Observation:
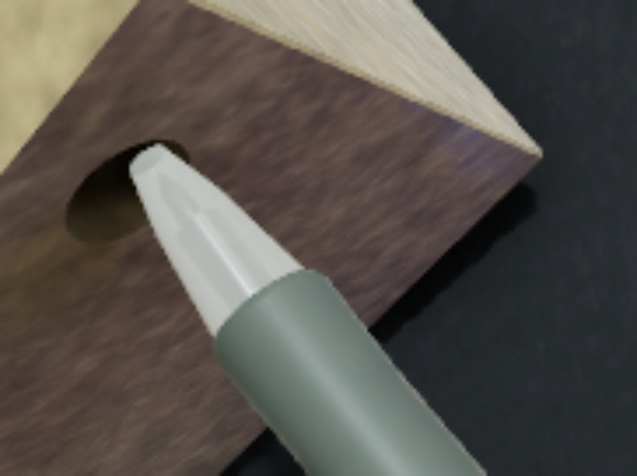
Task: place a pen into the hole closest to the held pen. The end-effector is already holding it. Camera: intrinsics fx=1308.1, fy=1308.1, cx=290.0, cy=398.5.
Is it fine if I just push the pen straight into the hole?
No. Tilt the pen's rear end 6 deg nearer to the camera, pivoting on its leading end. Move the pen 3 mm to the left and 3 mm further from the camera. Then guide it straight in.
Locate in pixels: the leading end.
[147, 160]
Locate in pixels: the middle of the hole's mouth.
[128, 193]
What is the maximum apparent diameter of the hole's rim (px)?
144
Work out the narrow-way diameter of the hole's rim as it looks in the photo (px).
76
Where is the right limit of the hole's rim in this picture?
[187, 151]
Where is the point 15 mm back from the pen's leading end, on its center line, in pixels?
[249, 292]
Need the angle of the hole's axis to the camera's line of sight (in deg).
59
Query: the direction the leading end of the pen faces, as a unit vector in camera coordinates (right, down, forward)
[-0.59, -0.77, 0.24]
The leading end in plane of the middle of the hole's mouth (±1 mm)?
Yes
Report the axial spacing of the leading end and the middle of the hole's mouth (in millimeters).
0
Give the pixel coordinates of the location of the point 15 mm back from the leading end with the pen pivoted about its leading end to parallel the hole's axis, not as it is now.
[241, 290]
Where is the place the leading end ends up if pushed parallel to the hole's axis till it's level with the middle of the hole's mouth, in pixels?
[144, 156]
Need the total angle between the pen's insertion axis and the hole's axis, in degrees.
6
